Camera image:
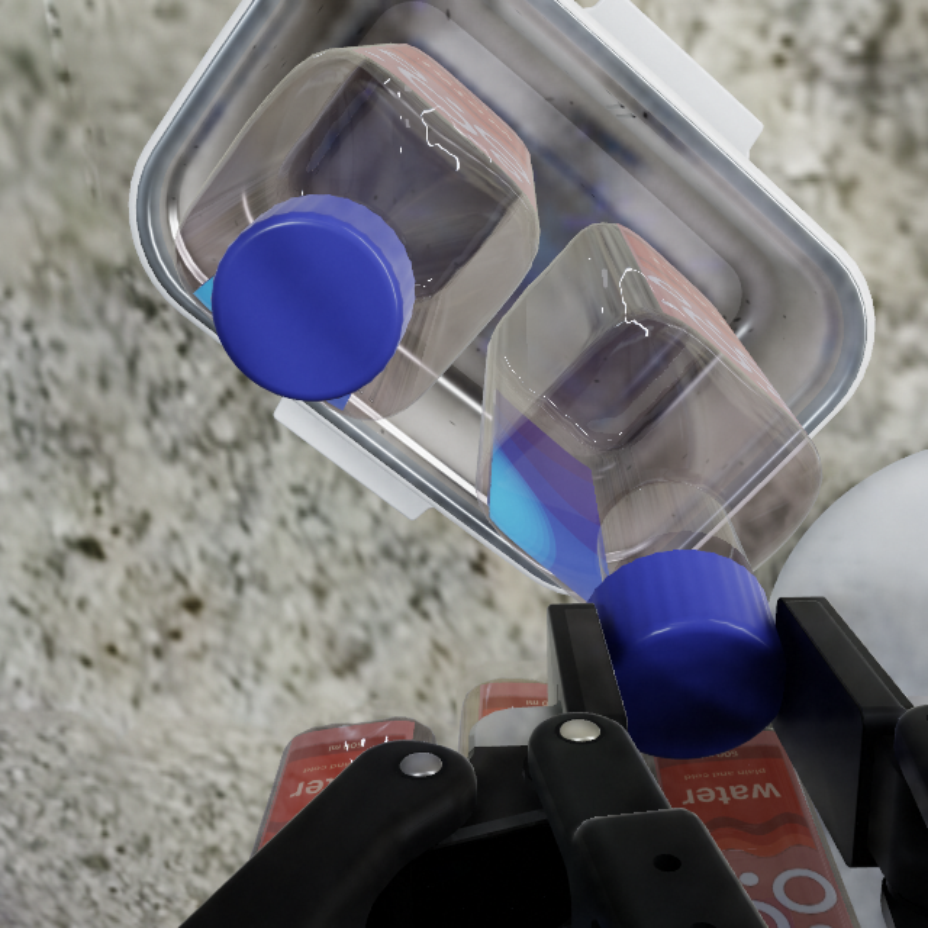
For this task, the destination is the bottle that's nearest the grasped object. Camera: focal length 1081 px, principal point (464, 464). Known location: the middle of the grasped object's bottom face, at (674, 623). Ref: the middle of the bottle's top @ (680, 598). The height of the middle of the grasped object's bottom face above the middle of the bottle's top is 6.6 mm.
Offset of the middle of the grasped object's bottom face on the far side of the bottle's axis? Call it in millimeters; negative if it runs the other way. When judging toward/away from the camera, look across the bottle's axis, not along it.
0.3

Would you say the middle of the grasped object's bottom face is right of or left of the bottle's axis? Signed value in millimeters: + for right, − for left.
-2.2

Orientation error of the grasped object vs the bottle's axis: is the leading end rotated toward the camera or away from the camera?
toward
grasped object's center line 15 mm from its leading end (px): (690, 689)
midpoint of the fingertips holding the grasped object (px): (685, 660)
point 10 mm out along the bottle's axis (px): (689, 629)
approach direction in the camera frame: [0.04, -0.37, 0.93]
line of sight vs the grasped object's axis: 43°
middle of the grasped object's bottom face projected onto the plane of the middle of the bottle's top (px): (668, 603)
